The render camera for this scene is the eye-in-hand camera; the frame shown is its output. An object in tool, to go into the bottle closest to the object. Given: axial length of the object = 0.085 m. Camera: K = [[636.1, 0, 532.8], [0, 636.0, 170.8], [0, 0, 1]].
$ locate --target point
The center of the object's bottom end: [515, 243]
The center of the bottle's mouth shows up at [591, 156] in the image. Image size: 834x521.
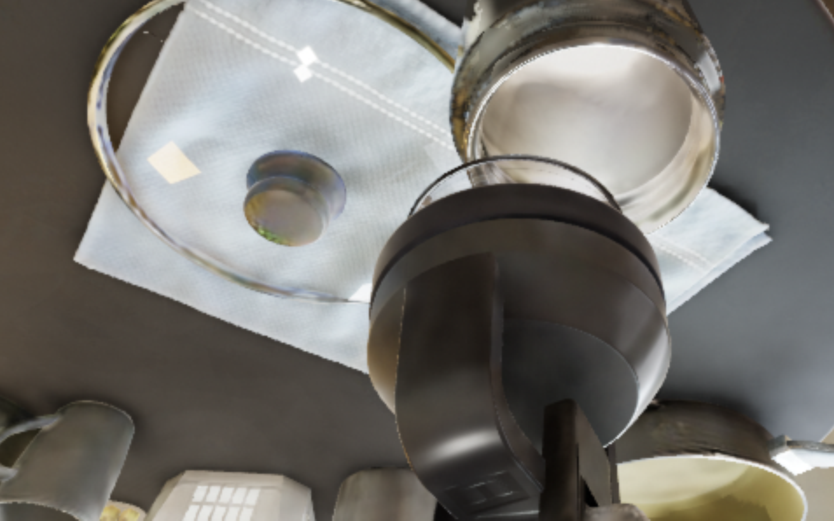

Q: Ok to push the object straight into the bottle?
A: No. Swing the object's rear end 2° left and 3° farther from the camera, pivoting on its leading end. Move the object 23.6 mm right and 25.7 mm closer to the camera. Then guide it straight in.

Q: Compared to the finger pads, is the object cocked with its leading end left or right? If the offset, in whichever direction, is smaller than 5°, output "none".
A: none

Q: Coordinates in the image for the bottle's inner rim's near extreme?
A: [591, 46]

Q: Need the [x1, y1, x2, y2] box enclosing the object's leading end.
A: [403, 151, 625, 319]

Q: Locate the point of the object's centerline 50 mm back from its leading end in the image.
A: [520, 382]

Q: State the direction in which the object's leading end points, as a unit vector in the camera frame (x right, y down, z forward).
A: [-0.04, -0.57, 0.82]

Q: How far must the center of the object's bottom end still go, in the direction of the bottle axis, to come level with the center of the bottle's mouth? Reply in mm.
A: 8.0 mm

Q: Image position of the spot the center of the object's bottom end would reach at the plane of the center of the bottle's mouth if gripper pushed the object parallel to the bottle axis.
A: [516, 226]

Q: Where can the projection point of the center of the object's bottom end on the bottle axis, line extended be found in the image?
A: [593, 174]
